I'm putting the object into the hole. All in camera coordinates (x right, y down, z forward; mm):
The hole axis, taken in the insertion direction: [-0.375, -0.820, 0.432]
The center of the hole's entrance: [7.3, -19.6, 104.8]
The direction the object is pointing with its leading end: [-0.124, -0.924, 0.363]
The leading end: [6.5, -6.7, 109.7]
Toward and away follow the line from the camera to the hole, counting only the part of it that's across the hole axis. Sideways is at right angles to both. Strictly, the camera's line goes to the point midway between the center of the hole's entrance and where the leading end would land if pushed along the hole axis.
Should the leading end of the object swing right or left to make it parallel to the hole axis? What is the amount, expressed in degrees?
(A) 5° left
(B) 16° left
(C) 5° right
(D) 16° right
B
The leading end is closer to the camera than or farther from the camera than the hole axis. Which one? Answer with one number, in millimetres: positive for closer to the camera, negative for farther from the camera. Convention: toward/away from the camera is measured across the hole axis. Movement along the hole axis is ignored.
-8.5
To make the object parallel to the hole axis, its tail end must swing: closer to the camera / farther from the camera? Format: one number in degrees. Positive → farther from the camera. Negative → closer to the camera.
-1
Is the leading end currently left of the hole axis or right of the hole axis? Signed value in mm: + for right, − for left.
-7.3
